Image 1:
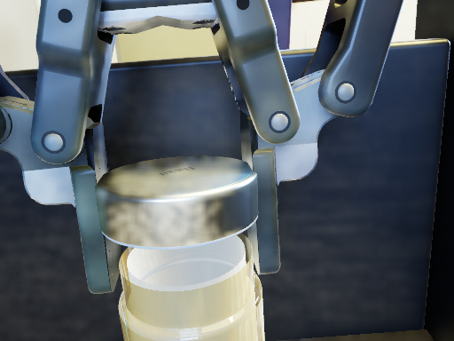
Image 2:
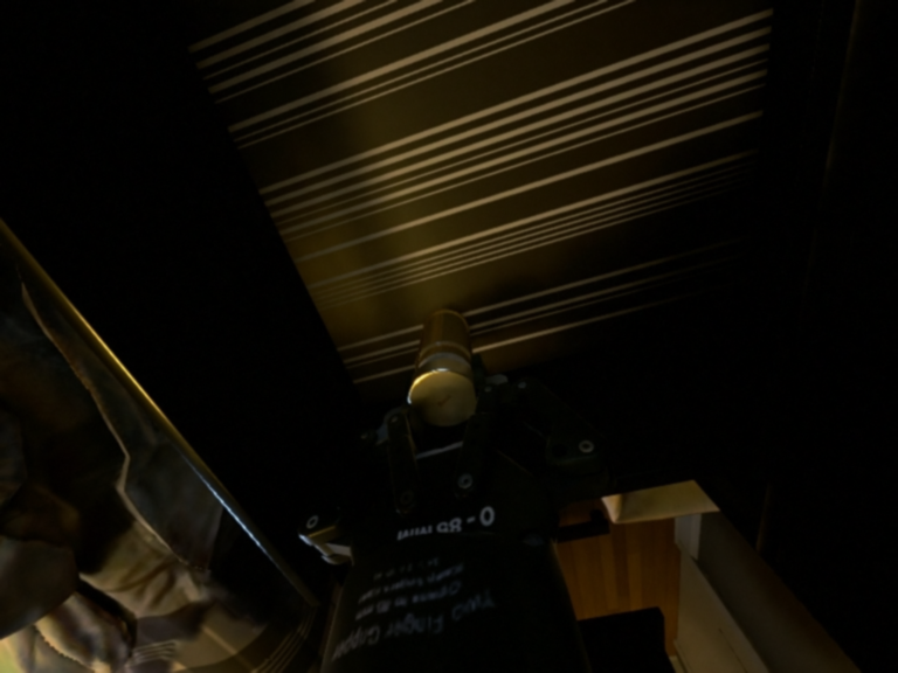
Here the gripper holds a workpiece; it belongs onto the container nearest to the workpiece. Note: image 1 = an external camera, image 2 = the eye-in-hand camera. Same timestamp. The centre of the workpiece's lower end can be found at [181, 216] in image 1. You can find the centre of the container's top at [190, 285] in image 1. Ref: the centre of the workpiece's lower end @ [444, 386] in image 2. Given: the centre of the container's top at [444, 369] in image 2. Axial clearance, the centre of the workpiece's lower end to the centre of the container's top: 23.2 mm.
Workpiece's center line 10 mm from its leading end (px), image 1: [178, 182]
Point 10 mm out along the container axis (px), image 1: [186, 256]
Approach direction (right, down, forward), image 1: [0.07, 0.95, 0.30]
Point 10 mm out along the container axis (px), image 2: [444, 376]
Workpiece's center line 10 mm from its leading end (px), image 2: [444, 396]
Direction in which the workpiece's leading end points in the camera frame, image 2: [0.00, -0.47, 0.88]
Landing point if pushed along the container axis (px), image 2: [445, 368]
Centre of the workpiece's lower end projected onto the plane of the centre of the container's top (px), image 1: [189, 286]
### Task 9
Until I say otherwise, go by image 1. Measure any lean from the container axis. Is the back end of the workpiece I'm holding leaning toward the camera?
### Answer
No.
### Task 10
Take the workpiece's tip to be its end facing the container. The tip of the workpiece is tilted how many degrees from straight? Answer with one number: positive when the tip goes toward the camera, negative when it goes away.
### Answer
+3°
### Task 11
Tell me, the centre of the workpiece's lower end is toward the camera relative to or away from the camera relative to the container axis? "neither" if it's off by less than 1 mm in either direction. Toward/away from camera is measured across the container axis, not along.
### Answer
neither
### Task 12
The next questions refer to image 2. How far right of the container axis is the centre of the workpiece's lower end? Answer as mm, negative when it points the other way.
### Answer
+0.1
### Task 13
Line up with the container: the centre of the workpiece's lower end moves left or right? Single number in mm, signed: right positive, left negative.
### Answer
-0.1
